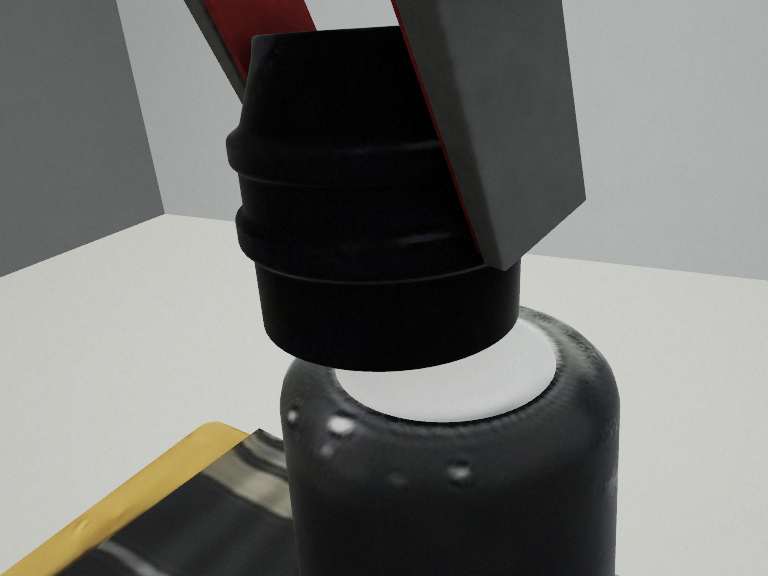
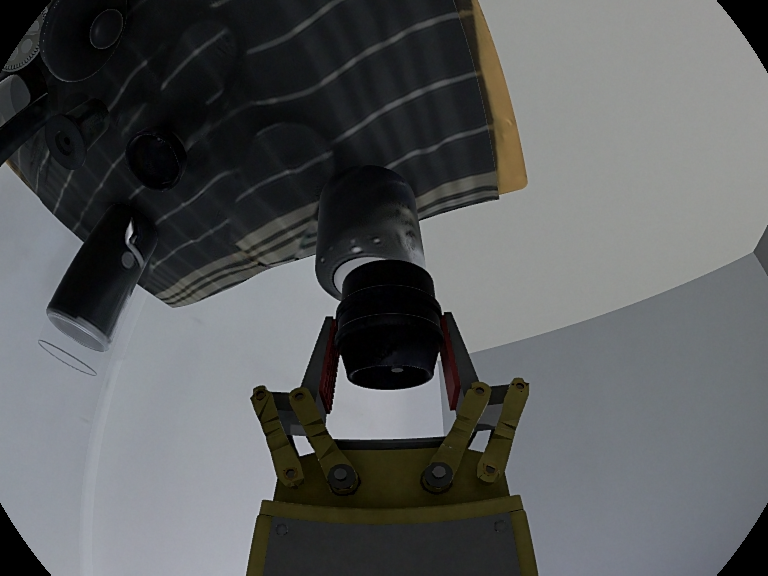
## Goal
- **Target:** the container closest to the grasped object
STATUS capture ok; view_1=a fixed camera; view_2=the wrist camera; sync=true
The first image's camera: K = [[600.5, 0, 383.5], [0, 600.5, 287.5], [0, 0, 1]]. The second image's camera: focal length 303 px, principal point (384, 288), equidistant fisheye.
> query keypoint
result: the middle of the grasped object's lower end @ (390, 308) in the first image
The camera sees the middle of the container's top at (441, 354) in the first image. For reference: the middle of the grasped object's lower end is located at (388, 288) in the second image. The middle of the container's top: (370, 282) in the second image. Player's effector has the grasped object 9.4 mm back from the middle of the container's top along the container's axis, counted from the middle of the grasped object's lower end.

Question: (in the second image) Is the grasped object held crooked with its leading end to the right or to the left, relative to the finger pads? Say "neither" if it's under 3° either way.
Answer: neither
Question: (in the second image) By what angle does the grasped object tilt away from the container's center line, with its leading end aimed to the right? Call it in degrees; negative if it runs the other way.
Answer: -1
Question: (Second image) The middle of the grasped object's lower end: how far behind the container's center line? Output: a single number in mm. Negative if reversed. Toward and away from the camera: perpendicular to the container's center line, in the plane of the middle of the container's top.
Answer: -6
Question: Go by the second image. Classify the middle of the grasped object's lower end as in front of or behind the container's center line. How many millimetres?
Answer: 6 mm in front
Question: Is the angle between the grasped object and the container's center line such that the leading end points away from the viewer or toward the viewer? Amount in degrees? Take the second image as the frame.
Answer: 1° toward
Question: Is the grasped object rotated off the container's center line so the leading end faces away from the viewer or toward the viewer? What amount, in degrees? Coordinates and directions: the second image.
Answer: 1° toward
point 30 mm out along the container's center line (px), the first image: (437, 231)
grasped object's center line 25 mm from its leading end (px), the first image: (384, 205)
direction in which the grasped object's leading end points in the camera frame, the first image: [0.06, 0.92, 0.39]
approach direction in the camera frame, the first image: [0.07, 0.91, 0.41]
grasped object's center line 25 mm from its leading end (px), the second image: (388, 322)
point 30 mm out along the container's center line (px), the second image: (369, 320)
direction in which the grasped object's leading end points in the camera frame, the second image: [-0.01, -0.82, 0.57]
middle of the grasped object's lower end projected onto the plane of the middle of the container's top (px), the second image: (387, 276)
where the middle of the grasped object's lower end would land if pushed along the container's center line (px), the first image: (393, 342)
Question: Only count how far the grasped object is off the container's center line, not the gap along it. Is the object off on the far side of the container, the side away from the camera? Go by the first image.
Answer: Yes
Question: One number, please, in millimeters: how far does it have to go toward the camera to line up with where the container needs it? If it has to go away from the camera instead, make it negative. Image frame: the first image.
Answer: +7 mm
